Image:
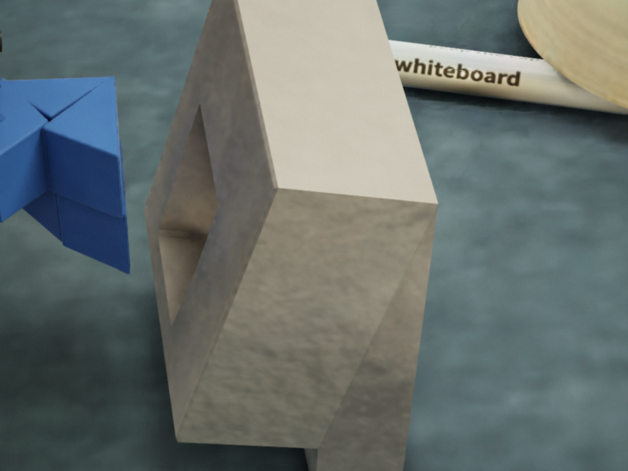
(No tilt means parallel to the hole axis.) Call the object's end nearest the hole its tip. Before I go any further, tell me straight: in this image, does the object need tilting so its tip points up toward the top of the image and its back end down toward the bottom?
No
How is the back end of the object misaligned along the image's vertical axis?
Tilted down
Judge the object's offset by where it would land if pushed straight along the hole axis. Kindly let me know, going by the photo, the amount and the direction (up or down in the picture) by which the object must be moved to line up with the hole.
Down, 10.4 mm
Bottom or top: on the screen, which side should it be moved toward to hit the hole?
bottom
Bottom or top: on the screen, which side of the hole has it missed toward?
top
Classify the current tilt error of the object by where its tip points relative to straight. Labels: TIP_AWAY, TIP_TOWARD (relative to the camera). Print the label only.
TIP_TOWARD
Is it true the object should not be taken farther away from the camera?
Yes
